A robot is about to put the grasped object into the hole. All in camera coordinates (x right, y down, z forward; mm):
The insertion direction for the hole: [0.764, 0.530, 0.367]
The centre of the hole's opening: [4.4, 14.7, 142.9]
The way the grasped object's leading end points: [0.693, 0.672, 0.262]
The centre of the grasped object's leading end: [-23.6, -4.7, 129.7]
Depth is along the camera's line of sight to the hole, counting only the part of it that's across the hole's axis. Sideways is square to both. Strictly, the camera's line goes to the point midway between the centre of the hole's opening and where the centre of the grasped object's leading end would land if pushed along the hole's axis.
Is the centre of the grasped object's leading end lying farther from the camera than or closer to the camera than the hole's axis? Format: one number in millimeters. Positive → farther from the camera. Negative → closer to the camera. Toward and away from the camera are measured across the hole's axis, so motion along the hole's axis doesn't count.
0
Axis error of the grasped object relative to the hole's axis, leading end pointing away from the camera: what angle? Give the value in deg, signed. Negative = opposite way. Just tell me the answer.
-6
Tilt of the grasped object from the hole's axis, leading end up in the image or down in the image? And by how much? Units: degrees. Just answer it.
9 degrees down
